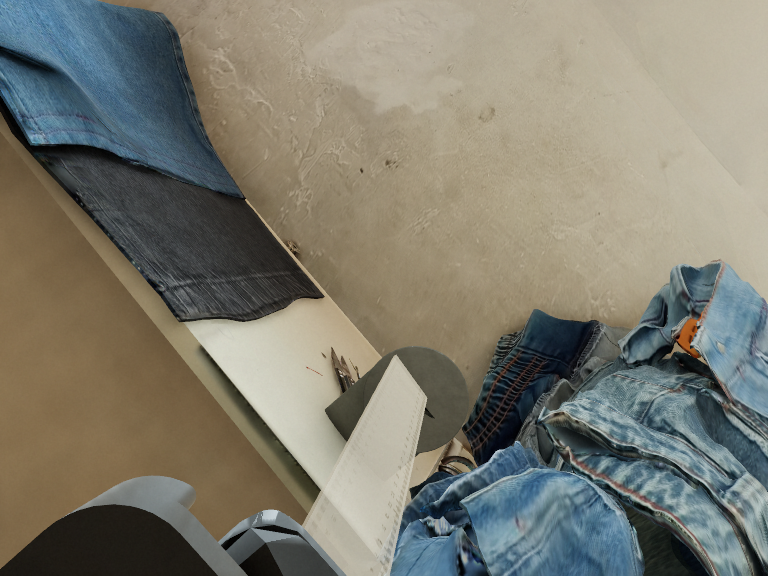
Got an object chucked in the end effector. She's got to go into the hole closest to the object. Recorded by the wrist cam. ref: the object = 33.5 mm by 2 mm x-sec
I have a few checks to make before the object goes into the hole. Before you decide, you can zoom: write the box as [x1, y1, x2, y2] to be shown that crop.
[350, 310, 500, 460]
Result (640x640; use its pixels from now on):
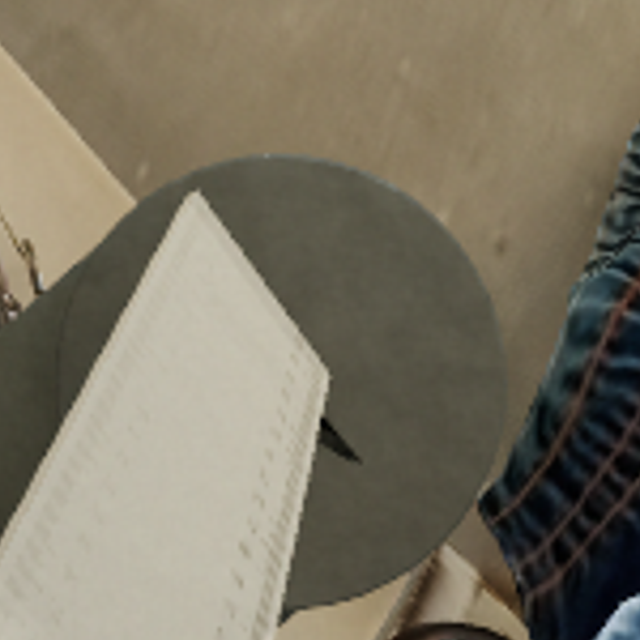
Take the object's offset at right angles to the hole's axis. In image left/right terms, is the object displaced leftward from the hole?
Yes
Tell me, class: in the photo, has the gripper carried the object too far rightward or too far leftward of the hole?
It has carried it too far leftward.
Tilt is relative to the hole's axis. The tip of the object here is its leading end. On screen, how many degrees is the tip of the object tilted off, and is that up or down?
9.6°, up
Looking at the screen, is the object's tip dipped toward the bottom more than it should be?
No
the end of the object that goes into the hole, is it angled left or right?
right
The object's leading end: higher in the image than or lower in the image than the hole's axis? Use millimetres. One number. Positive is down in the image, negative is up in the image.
-15.0
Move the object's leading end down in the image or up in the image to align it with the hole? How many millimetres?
15.0 mm down
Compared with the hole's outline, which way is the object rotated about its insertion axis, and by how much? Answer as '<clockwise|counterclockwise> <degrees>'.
clockwise 5.5
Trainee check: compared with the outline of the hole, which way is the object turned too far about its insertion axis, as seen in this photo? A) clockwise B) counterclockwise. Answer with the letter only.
A
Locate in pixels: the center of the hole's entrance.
[279, 381]
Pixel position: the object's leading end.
[258, 286]
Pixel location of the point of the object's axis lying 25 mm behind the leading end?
[244, 324]
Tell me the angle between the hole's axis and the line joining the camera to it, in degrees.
4.4
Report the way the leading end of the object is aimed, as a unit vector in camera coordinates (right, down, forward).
[0.11, -0.09, 0.99]
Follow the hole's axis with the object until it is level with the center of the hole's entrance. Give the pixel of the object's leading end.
[258, 281]
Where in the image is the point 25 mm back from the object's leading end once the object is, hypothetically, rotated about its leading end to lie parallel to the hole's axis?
[257, 294]
